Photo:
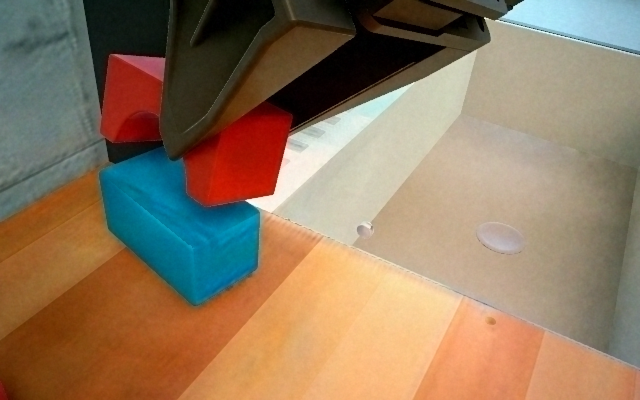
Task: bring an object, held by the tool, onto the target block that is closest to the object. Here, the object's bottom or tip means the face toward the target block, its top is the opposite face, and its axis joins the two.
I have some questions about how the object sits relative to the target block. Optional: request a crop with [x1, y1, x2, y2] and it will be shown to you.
[10, 20, 320, 330]
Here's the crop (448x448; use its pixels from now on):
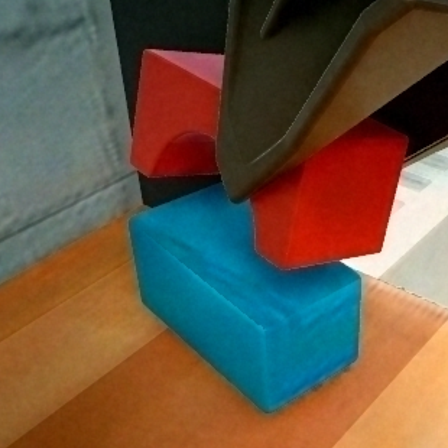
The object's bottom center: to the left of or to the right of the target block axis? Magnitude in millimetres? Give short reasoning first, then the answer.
Bottom at (252, 208), target block at (241, 243)
Gap along the axis ≈ 9.7 mm
Pushed straight on, it lands at (254, 241)
Its miss has a component of 13.0 px to the right
Scale that way ≈ 4.2 px/mm
Offset = 13.0 / 4.2 = 3.1 mm
So: Right, 3.1 mm
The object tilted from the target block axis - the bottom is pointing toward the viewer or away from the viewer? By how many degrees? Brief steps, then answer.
Bottom at (252, 208)
10 mm back along its center line: (259, 169)
If it were straight, that would be at (249, 172)
The difference has a component of 4.1 px away from the viewer
At about 2.2 px/mm, that's 4.1 / 2.2 = 1.9 mm
Its top leans asin(1.9 / 10) = 11° that way, so its bottom points toward the viewer
So: Toward, 11 deg
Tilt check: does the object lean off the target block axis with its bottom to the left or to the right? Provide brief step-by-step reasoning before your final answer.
Bottom at (252, 208)
10 mm back along its center line: (259, 169)
If it were straight, that would be at (249, 172)
The difference has a component of 10.1 px to the right
At about 4.4 px/mm, that's 10.1 / 4.4 = 2.3 mm
Its top leans asin(2.3 / 10) = 13° that way, so its bottom points to the left
So: Left
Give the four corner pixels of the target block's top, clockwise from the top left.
(124, 215), (224, 177), (364, 273), (262, 328)
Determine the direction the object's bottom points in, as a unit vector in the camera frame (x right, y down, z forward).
[-0.26, 0.89, 0.36]
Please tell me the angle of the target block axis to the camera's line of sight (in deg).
55 deg
